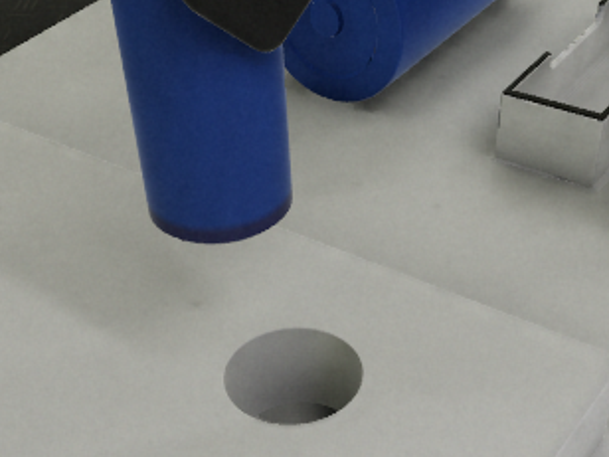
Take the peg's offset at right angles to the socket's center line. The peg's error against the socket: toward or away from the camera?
Away
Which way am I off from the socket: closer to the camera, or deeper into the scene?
Deeper into the scene.
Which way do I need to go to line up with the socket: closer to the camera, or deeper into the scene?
Closer to the camera.
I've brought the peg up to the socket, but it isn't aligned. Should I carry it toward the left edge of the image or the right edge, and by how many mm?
The right edge, 6.2 mm
